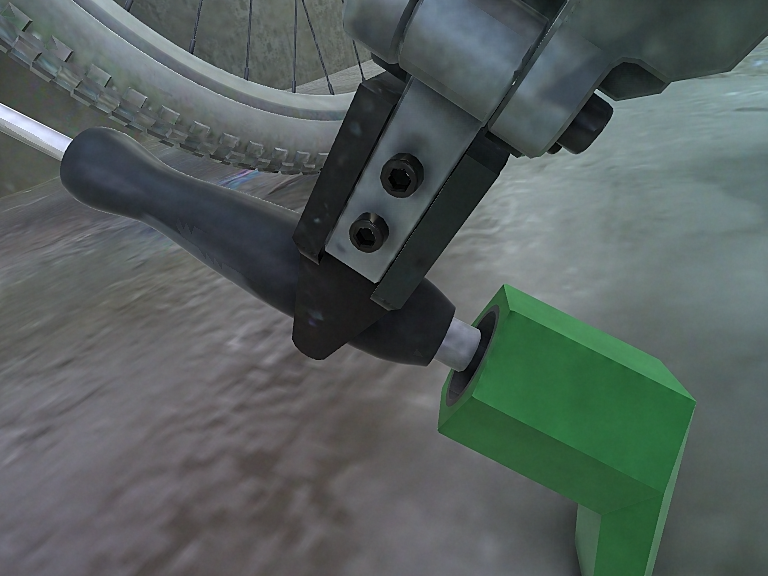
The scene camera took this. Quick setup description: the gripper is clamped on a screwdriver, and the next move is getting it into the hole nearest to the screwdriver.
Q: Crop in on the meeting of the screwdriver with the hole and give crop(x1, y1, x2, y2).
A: crop(150, 120, 600, 570)
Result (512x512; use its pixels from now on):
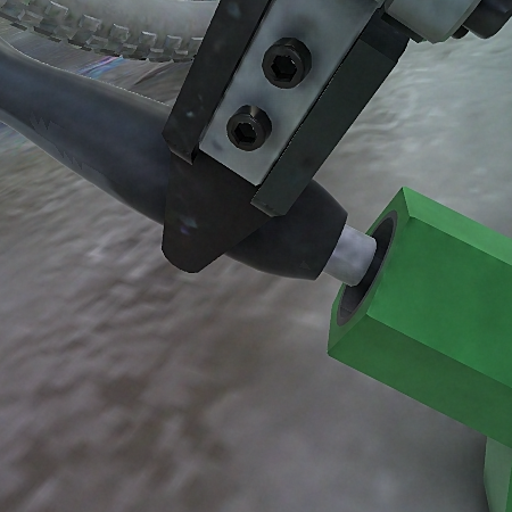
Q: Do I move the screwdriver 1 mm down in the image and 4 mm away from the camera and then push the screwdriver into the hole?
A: Yes. It's already straight, so go ahead.
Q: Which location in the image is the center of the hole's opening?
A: [365, 267]
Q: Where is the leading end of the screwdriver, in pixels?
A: [365, 263]
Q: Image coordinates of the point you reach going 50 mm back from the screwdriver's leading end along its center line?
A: [137, 149]
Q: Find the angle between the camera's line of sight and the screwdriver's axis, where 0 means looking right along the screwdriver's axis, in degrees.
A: 79°
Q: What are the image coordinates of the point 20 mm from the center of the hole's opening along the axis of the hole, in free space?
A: [277, 222]
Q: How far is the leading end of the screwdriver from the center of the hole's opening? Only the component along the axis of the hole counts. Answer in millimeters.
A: 1 mm
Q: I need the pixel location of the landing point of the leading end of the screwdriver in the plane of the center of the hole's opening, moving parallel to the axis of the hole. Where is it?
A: [370, 266]
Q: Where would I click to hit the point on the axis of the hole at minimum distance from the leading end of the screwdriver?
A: [360, 264]
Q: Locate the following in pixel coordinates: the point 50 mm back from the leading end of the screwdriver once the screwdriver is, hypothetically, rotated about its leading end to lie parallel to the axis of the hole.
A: [137, 149]
